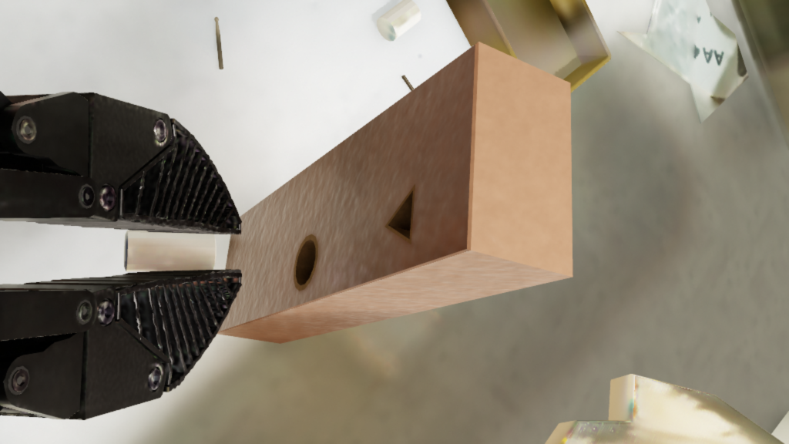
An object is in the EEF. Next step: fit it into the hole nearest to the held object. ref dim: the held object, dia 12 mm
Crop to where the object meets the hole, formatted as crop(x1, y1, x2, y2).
crop(60, 110, 350, 400)
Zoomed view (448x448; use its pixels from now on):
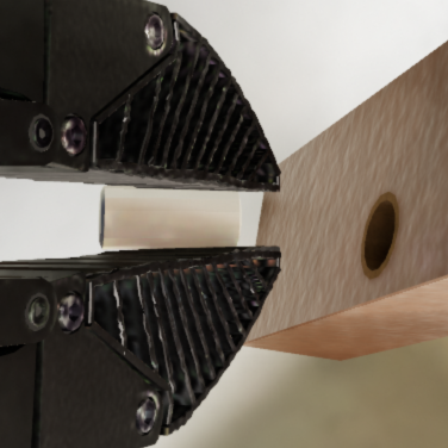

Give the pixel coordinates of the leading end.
(237, 218)

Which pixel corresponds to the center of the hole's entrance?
(379, 235)

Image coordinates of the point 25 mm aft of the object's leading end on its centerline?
(101, 217)

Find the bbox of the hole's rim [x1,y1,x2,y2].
[364, 200, 395, 270]

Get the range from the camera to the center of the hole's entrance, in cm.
21.0 cm

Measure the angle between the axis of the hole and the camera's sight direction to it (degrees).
68 degrees

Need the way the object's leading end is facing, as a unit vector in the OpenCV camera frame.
[0.91, 0.03, 0.42]

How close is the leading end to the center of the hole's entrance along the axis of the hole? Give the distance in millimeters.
26.3 mm

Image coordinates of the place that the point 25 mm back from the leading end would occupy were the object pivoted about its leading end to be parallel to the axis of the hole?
(105, 190)

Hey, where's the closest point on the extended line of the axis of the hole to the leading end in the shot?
(253, 207)

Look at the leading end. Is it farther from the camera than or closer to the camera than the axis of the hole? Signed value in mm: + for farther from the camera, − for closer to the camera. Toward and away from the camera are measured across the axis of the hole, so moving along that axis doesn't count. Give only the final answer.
9.5

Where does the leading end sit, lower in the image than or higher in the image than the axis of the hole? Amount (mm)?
lower, 2.7 mm

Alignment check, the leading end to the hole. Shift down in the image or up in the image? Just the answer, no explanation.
up

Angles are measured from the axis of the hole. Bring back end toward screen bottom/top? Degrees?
Toward screen top, 12°

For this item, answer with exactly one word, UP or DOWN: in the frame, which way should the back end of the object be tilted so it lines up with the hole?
UP

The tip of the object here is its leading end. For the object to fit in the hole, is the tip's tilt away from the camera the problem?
No

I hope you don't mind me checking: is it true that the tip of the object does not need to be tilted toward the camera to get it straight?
Yes
